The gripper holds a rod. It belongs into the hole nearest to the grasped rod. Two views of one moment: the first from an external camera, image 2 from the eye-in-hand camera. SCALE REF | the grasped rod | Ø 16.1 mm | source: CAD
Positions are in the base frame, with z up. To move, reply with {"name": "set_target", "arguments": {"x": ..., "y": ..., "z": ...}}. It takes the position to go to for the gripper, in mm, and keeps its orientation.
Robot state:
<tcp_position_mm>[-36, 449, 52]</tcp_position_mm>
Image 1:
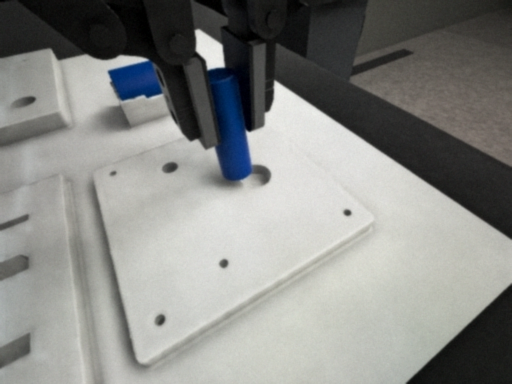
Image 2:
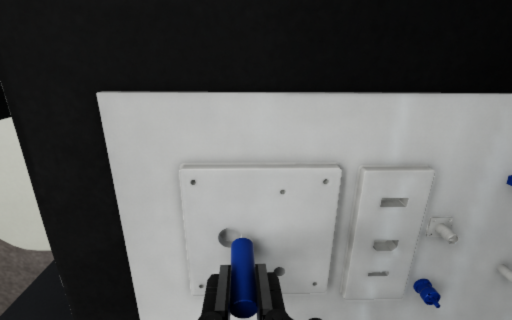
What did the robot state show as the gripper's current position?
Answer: [-36, 449, 52]

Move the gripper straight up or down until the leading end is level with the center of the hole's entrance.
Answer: {"name": "set_target", "arguments": {"x": -36, "y": 449, "z": 46}}

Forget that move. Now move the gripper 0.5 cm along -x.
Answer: {"name": "set_target", "arguments": {"x": -41, "y": 449, "z": 52}}
